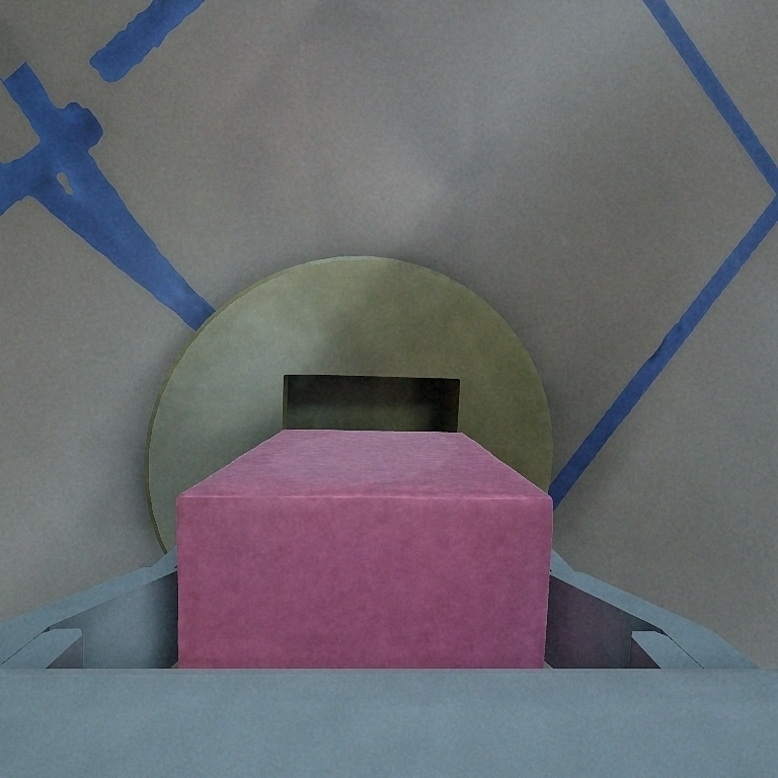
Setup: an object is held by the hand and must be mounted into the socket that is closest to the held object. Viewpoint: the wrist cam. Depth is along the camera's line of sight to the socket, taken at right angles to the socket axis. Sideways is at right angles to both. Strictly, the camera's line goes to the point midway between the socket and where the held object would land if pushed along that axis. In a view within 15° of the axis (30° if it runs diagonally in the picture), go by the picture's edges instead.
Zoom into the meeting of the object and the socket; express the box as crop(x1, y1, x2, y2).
crop(220, 280, 650, 710)
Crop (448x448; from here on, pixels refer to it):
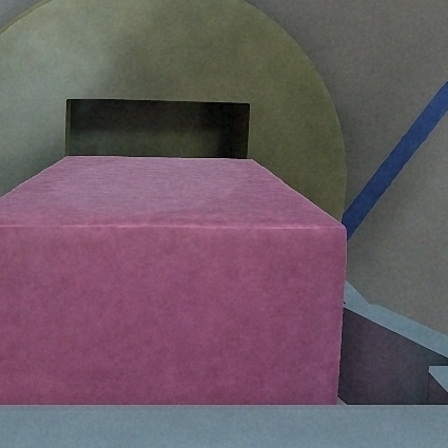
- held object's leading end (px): (157, 249)
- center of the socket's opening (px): (159, 192)
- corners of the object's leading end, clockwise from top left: (64, 154), (252, 158), (245, 339), (62, 338)
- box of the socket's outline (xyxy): [61, 97, 249, 289]
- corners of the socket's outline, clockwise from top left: (64, 97), (249, 103), (241, 276), (61, 289)
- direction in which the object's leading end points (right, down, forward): [-0.03, -0.05, 1.00]
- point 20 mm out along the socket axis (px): (170, 213)
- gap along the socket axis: 7 mm
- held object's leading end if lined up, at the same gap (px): (162, 199)
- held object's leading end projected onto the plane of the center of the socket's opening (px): (153, 239)
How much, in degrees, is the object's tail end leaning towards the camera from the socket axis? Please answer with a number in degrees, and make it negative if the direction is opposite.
4
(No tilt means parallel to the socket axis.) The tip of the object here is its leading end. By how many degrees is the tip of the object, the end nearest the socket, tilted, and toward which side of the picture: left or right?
9° to the right
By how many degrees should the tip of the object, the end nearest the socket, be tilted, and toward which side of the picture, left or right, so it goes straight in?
9° to the left
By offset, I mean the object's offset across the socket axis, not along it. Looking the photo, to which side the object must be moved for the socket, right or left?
Right
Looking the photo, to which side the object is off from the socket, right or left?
Left
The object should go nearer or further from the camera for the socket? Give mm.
Nearer, 14 mm.
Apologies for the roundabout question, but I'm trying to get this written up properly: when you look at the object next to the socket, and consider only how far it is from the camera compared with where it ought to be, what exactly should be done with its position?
Move it closer to the camera
